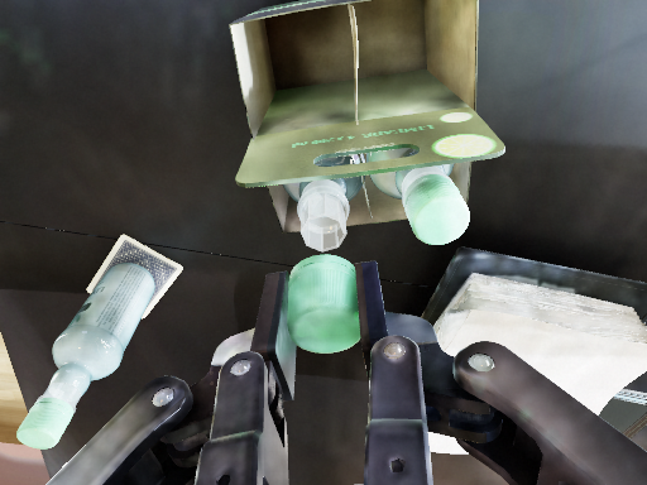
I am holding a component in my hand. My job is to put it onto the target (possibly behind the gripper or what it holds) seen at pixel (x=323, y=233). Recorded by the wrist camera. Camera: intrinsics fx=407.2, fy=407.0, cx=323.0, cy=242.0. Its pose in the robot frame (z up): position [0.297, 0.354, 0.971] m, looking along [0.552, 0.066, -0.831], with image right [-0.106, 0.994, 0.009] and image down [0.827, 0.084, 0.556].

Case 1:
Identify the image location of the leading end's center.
[324, 280]
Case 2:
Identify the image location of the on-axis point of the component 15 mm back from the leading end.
[325, 312]
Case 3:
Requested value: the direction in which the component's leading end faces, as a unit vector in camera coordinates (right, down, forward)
[-0.03, -0.64, 0.77]
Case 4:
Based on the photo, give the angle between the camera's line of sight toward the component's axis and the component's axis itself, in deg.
45.2
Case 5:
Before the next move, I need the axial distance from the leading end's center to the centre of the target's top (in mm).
40
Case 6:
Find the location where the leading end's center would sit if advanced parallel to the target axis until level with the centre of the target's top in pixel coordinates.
[323, 222]
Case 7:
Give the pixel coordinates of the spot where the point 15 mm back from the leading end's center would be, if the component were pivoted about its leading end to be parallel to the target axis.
[324, 309]
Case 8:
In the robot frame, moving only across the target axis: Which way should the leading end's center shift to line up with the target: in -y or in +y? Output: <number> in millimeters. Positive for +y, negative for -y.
1
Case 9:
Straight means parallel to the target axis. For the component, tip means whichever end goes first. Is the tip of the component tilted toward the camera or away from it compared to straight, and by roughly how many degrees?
Toward the camera, 6.1°
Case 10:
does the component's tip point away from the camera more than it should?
no
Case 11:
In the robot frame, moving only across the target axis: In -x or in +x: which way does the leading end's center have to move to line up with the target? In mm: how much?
6 mm +x
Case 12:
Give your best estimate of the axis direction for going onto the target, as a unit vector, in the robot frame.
[0.00, 0.00, -1.00]
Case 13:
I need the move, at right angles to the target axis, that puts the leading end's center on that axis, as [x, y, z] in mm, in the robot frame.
[5.5, 0.8, 0.0]
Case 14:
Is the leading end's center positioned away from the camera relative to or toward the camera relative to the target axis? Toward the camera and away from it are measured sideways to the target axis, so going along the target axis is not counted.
toward
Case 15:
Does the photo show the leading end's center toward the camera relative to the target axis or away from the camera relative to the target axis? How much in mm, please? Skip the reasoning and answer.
6 mm toward
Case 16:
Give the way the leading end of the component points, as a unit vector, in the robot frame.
[-0.10, -0.03, -0.99]
